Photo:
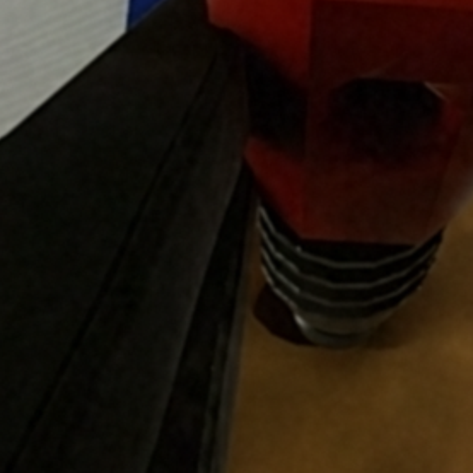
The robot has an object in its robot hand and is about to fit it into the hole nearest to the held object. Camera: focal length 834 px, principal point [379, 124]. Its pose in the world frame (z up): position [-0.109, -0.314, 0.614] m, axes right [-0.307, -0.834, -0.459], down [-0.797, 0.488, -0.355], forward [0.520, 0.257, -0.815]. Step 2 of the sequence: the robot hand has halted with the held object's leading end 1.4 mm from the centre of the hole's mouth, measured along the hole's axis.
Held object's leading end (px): [337, 308]
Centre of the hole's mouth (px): [315, 270]
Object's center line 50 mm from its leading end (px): [368, 103]
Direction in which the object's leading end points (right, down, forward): [-0.10, 0.54, 0.83]
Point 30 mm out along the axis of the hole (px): [320, 199]
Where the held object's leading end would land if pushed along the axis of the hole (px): [336, 311]
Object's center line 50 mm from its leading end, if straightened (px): [360, 179]

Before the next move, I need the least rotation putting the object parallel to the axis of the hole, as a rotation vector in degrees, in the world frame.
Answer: [-3, -6, -4]

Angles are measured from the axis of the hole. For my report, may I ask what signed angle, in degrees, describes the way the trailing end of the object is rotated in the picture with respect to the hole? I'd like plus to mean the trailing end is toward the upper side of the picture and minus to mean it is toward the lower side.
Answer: +8°

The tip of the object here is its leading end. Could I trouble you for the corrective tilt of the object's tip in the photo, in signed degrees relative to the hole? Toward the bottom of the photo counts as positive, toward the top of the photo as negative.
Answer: -8°

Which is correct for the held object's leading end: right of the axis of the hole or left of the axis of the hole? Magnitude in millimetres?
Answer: Right, 3.1 mm

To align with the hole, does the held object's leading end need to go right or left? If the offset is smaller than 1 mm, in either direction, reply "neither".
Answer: Left

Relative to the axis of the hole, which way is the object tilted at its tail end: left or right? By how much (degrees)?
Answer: Right, 1°

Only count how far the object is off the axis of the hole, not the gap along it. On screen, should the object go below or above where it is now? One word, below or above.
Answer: above

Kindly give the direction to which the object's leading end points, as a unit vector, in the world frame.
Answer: [0.03, 0.56, -0.83]
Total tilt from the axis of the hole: 8°
